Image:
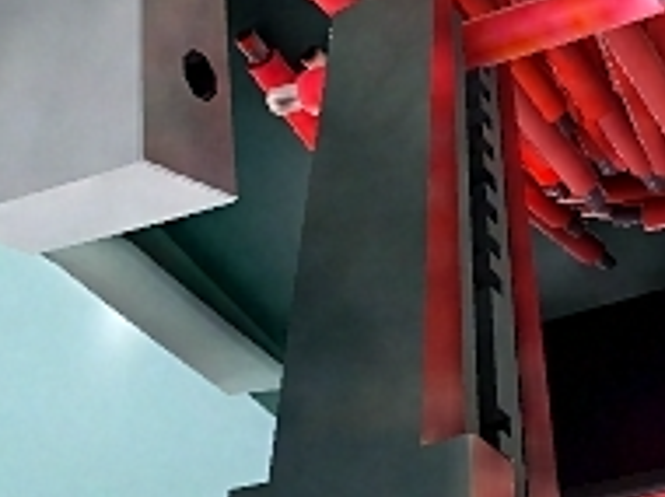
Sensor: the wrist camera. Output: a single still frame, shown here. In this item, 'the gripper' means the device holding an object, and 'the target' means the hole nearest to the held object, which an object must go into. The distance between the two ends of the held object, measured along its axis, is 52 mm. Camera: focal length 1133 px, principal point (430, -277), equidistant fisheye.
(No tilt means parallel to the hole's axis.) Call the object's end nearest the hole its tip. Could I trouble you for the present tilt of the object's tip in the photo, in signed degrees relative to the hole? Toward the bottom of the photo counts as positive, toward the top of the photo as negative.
-3°

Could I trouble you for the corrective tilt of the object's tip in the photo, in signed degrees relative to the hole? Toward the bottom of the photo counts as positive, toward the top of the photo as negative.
+3°

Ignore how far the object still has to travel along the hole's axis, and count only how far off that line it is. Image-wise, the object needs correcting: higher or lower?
Higher

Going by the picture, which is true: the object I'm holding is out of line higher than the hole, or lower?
lower

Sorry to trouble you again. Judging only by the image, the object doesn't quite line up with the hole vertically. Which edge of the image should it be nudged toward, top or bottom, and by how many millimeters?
Top, 6.0 mm

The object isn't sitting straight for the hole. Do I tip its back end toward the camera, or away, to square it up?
Away

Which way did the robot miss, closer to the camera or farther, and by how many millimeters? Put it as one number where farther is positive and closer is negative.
-4.9 mm

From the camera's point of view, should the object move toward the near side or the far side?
Toward the far side.

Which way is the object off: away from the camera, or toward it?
toward
